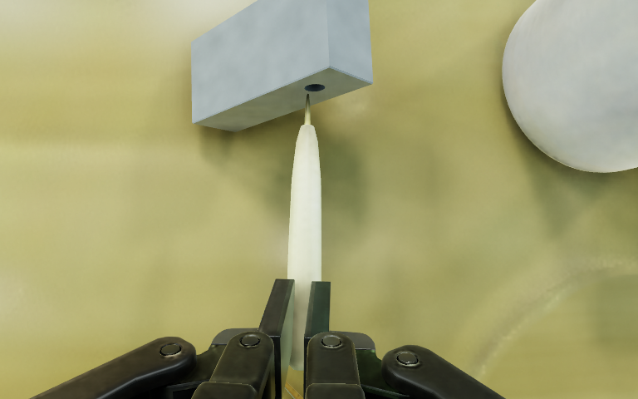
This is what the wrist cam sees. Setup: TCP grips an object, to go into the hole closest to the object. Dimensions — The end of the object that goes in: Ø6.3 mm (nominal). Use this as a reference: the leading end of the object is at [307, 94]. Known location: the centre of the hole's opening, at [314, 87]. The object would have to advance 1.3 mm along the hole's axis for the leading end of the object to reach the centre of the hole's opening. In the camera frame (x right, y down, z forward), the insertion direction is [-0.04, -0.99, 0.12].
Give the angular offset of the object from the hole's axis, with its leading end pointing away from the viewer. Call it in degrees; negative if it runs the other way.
+10
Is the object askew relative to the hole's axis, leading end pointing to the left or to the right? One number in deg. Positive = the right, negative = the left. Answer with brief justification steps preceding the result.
Leading end at [307, 94]
50 mm back along its center line: [305, 214]
If it were straight, that would be at [313, 218]
The difference has a component of 7.3 px to the left
At about 2.64 px/mm, that's 7.3 / 2.64 = 2.8 mm
Its back end leans asin(2.8 / 50) = 3° that way, so its leading end points to the right
Answer: +3
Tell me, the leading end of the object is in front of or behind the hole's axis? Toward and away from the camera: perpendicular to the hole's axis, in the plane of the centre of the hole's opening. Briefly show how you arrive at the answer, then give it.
Leading end at [307, 94], hole at [314, 87]
Gap along the axis ≈ 1.3 mm
Pushed straight in, it lands at [307, 91]
Its miss has a component of 3.1 px away from the viewer
Scale that way ≈ 0.89 px/mm
Offset = 3.1 / 0.89 = 3.5 mm
Answer: Behind
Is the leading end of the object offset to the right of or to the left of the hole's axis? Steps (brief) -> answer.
Leading end at [307, 94], hole at [314, 87]
Gap along the axis ≈ 1.3 mm
Pushed straight in, it lands at [307, 91]
Its miss has a component of 7.0 px to the left
Scale that way ≈ 2.51 px/mm
Offset = 7.0 / 2.51 = 2.8 mm
Answer: Left
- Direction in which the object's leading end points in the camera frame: [0.01, -0.96, 0.30]
